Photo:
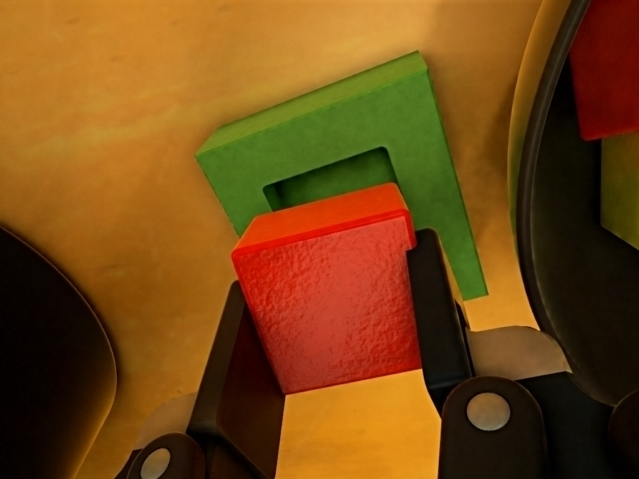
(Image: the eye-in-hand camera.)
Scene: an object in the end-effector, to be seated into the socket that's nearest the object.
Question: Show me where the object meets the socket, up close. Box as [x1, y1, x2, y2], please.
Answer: [140, 70, 440, 370]
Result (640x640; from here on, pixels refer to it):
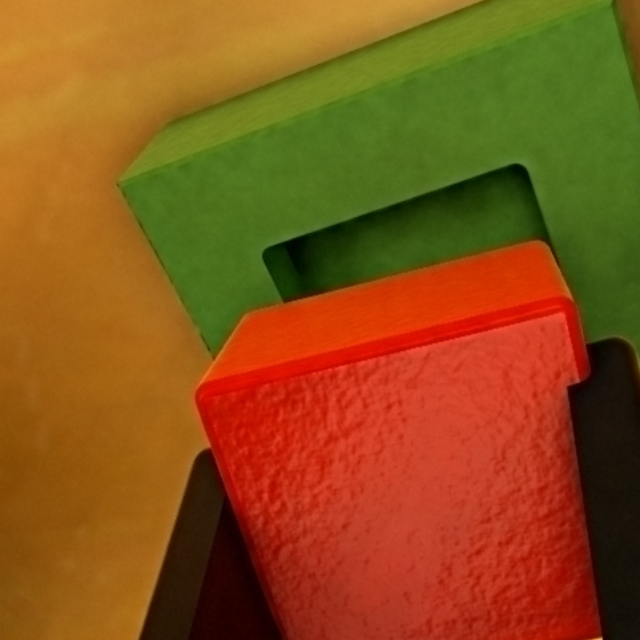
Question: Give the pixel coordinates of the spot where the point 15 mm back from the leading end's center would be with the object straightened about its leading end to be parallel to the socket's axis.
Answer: [422, 494]
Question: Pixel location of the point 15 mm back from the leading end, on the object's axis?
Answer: [426, 469]
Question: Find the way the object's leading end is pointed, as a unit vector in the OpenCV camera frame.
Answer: [0.06, -0.33, 0.94]
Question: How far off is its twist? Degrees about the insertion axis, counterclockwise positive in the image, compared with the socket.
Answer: -6
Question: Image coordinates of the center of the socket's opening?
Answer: [434, 322]
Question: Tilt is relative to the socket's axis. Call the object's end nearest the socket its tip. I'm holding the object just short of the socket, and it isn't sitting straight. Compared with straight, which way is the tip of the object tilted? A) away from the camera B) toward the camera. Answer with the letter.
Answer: A
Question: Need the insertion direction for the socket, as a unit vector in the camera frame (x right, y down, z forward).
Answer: [0.08, -0.52, 0.85]
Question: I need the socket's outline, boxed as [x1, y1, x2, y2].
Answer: [257, 159, 601, 457]
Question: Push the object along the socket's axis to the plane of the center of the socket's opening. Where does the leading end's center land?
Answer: [435, 323]
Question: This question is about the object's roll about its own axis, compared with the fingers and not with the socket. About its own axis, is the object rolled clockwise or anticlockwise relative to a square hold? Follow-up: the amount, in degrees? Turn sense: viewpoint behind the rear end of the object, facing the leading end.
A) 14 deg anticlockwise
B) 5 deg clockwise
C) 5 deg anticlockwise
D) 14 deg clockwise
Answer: B
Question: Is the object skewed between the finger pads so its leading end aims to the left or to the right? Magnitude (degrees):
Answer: 7 deg left
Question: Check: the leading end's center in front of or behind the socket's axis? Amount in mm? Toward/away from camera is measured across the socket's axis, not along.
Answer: 0 mm
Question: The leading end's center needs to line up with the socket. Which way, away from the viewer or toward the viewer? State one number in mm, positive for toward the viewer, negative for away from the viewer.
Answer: 0
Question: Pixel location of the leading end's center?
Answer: [428, 414]
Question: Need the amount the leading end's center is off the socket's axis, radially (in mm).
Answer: 0
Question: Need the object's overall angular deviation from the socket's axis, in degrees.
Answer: 12
